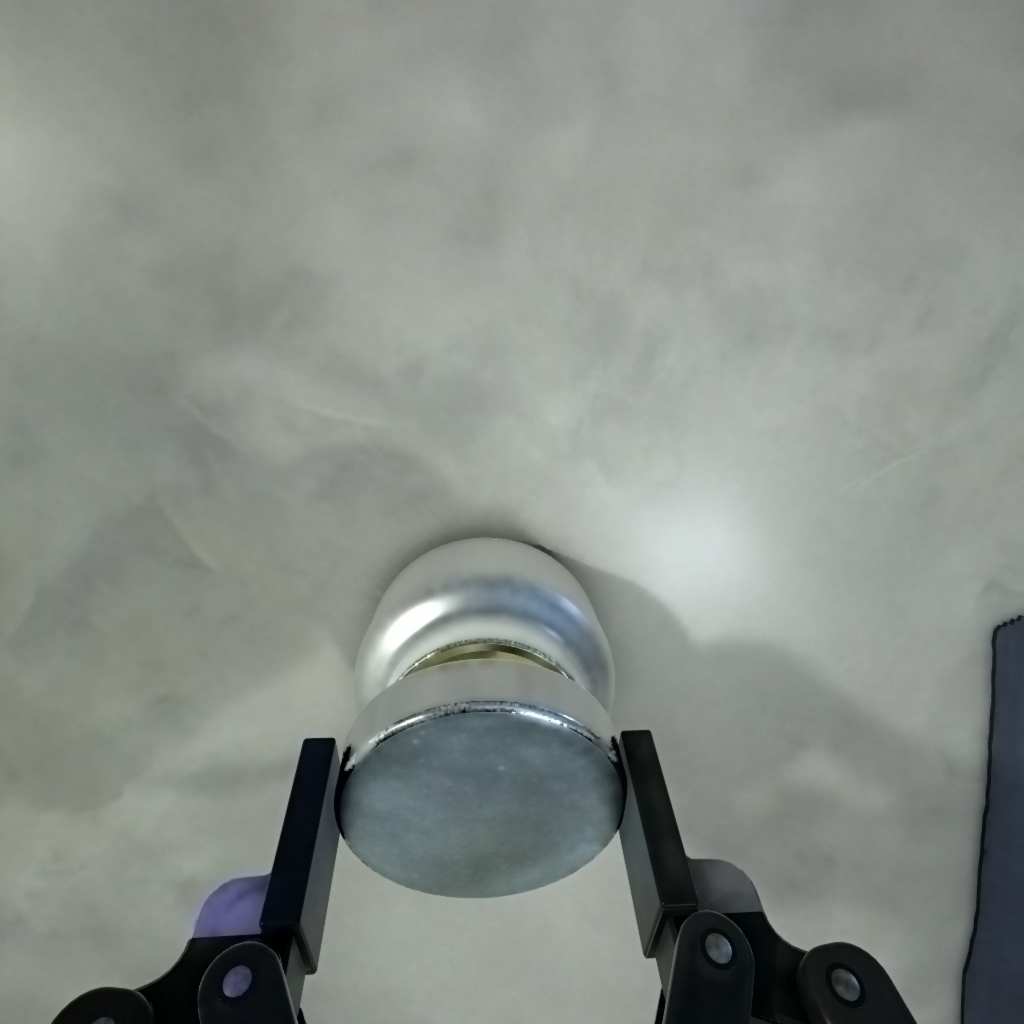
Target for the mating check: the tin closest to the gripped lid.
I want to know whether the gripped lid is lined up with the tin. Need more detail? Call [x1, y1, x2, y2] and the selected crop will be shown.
[150, 474, 700, 1024]
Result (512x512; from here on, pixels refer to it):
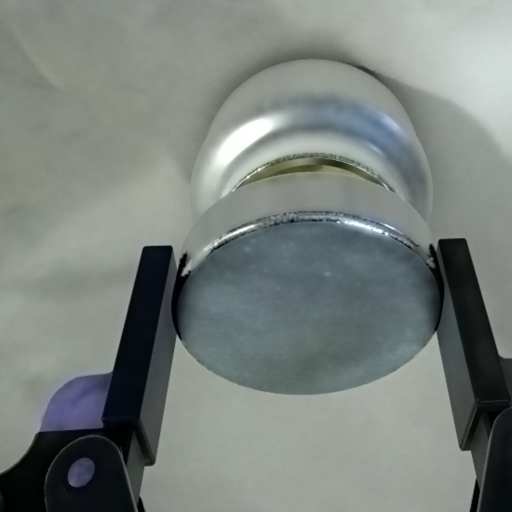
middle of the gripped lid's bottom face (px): (309, 268)
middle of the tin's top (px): (312, 246)
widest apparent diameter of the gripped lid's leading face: 256 px
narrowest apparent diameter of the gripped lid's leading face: 177 px
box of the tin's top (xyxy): [211, 154, 413, 331]
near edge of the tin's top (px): (312, 152)
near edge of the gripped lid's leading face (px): (310, 170)
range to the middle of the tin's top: 18.2 cm
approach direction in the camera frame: [-0.04, -0.24, 0.97]
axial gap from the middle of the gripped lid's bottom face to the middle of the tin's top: 23.3 mm
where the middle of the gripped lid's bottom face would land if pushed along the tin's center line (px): (309, 217)
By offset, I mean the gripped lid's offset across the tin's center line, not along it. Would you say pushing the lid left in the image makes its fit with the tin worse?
Yes
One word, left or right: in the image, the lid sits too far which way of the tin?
left
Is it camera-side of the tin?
Yes.
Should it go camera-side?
No.
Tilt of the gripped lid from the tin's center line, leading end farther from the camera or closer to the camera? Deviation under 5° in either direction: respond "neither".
closer
